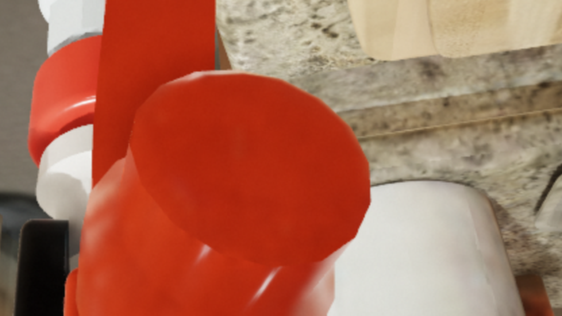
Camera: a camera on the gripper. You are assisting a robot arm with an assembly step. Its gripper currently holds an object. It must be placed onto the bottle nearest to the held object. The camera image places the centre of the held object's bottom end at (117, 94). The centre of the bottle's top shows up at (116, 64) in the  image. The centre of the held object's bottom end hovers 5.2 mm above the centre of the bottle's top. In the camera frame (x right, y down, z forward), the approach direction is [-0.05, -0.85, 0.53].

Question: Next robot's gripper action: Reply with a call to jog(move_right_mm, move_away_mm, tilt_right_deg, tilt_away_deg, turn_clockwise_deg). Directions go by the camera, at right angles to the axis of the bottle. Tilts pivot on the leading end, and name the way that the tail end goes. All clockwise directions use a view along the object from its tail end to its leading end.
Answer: jog(-0.3, -2.8, 0, 11, 0)
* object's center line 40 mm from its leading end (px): (117, 279)
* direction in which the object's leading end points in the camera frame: [-0.06, -0.73, 0.69]
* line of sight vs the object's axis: 48 degrees
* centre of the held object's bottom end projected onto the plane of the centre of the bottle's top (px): (117, 71)
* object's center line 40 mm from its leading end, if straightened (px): (118, 297)
